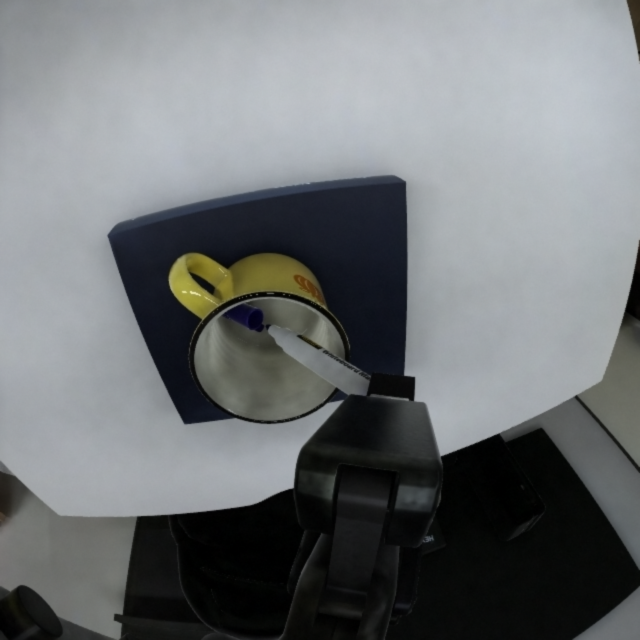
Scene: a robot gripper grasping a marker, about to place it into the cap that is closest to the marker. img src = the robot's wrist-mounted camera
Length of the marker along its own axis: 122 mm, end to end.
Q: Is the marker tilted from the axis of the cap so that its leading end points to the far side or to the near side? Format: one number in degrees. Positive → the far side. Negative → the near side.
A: 6
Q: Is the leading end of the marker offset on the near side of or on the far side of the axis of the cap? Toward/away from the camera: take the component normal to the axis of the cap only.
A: far side
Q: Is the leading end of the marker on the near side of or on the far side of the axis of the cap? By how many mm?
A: far side, 4.6 mm
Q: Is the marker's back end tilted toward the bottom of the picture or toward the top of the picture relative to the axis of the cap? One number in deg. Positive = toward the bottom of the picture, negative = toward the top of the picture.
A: 6
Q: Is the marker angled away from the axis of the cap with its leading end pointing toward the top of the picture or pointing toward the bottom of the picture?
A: up
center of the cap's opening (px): (255, 319)
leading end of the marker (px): (266, 325)
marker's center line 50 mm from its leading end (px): (314, 356)
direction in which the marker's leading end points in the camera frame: [-0.67, -0.36, 0.65]
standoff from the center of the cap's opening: 7.4 mm
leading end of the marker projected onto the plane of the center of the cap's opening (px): (259, 322)
